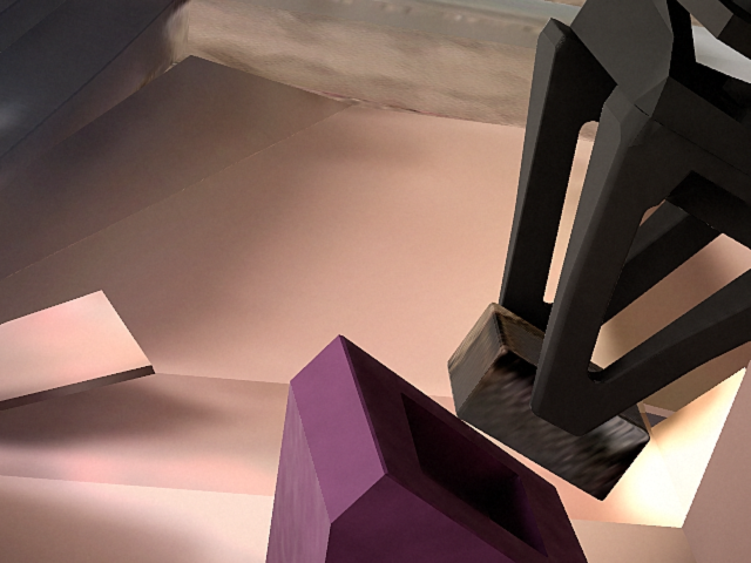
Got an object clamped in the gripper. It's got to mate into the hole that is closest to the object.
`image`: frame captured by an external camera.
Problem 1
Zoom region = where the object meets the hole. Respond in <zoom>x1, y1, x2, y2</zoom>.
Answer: <zoom>300, 263, 600, 563</zoom>
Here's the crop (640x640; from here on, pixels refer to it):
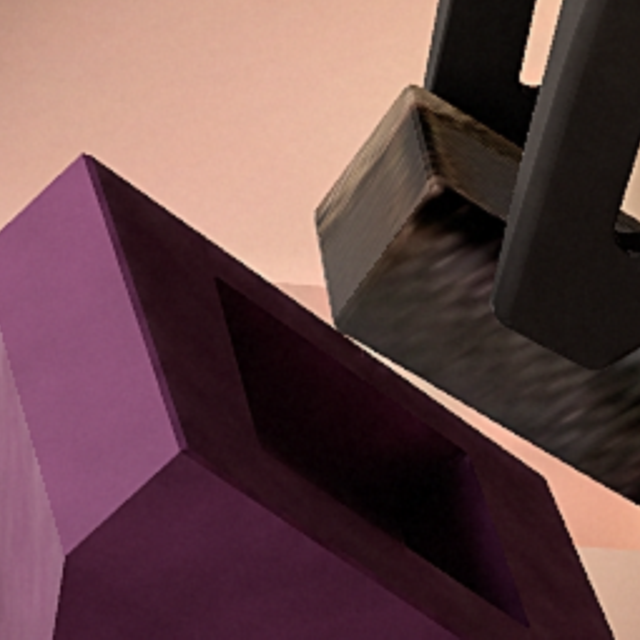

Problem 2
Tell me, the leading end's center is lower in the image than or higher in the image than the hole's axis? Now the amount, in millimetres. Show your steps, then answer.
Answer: Leading end at (472, 362), hole at (370, 451)
Gap along the axis ≈ 16.1 mm
Pushed straight in, it lands at (370, 454)
Its miss has a component of 2.3 px toward the bottom of the picture
Scale that way ≈ 8.95 px/mm
Offset = 2.3 / 8.95 = 0.3 mm
=> lower, 0.3 mm

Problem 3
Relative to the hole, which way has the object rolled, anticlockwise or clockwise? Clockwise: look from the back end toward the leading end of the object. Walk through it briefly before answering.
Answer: Across its leading end, its midline runs from (309, 267) to (631, 455)
Matched to the hole, that would run from (317, 285) to (621, 435)
So it's rolled about 11° clockwise
=> clockwise

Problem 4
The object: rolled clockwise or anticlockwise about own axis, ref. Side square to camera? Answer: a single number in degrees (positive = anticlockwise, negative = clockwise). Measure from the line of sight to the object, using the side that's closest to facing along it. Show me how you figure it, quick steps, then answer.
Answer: Across its leading end, its midline runs from (309, 267) to (631, 455)
Square to the camera, that would run from (312, 238) to (634, 487)
So it's rolled about 25° anticlockwise
=> 25

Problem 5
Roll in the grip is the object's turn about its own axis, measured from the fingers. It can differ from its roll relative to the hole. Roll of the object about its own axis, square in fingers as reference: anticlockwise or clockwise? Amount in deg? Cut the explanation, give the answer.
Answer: 0°

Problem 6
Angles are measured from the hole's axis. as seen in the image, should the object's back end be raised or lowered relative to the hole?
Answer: it should be lowered.

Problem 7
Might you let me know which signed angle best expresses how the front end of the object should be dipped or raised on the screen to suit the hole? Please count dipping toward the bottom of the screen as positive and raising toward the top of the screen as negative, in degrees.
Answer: -10°
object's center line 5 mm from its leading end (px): (499, 328)
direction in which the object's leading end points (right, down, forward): [-0.57, 0.78, 0.27]
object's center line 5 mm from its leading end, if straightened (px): (505, 333)
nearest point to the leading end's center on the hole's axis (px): (472, 359)
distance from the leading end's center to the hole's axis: 0.8 mm
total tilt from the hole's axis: 10°
